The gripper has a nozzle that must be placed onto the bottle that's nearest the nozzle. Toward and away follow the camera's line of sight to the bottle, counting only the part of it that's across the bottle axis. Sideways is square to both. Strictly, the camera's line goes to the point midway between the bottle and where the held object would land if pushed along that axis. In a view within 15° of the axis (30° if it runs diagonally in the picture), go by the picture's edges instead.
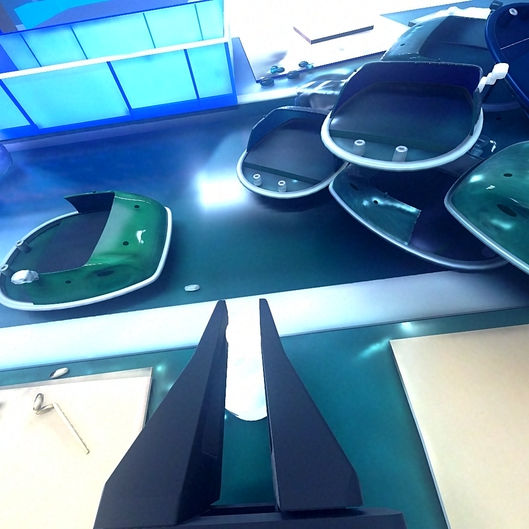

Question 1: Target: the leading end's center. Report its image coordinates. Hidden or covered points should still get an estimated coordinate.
(245, 336)
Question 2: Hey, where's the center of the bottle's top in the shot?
(237, 356)
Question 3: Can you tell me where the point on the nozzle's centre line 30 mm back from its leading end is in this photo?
(240, 328)
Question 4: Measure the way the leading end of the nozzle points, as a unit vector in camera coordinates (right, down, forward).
[0.01, 0.37, 0.93]
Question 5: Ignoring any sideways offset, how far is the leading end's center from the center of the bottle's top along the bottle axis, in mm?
11.9 mm
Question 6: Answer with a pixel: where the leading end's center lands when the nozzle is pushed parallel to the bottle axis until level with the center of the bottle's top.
(248, 345)
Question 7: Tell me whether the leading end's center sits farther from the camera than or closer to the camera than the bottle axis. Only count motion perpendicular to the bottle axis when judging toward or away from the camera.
Farther
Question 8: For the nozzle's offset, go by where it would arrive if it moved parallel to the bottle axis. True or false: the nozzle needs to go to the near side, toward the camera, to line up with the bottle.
True
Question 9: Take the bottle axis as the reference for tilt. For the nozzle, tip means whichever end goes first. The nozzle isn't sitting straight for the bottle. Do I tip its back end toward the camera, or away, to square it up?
Away
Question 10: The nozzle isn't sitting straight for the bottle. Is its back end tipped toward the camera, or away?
Toward
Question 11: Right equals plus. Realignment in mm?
-8.2 mm
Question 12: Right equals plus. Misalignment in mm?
8.2 mm
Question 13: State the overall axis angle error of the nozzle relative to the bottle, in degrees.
16.4°
